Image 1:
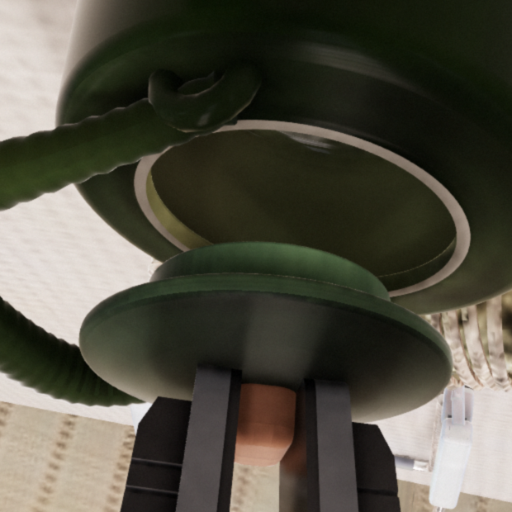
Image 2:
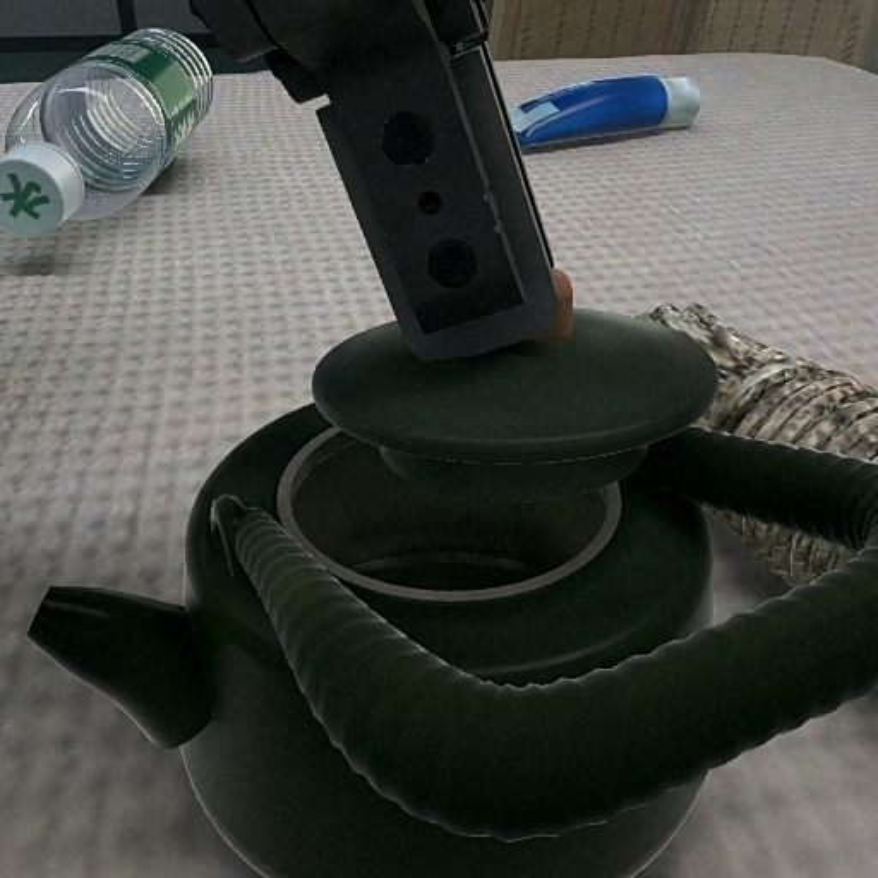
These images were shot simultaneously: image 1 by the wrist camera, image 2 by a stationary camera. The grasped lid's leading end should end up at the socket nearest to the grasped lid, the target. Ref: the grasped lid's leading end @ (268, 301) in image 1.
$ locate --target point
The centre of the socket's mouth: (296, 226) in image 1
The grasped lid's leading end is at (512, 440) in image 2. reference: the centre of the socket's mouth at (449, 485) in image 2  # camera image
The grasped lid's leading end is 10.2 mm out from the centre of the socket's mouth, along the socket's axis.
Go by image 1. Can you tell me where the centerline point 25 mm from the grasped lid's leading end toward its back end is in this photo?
(257, 443)
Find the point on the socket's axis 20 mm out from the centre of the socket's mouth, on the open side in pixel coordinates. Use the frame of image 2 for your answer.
(450, 379)
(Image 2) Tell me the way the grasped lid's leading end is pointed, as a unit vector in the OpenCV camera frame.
[0.04, 0.91, 0.41]
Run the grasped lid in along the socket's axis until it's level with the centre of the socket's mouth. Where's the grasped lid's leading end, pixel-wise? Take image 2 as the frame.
(509, 493)
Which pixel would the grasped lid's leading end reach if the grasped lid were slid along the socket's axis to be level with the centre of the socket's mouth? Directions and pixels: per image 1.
(279, 250)
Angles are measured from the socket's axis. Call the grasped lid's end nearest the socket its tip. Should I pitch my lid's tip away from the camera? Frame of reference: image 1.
No.
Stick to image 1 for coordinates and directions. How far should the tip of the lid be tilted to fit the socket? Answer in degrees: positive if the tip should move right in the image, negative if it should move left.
+8°
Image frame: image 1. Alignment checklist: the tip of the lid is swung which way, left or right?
left
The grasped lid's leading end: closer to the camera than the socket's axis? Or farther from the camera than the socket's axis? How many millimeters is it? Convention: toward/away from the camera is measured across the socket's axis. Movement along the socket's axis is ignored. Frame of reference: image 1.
Farther, 10.0 mm
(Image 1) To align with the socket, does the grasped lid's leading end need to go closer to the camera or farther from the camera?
Closer
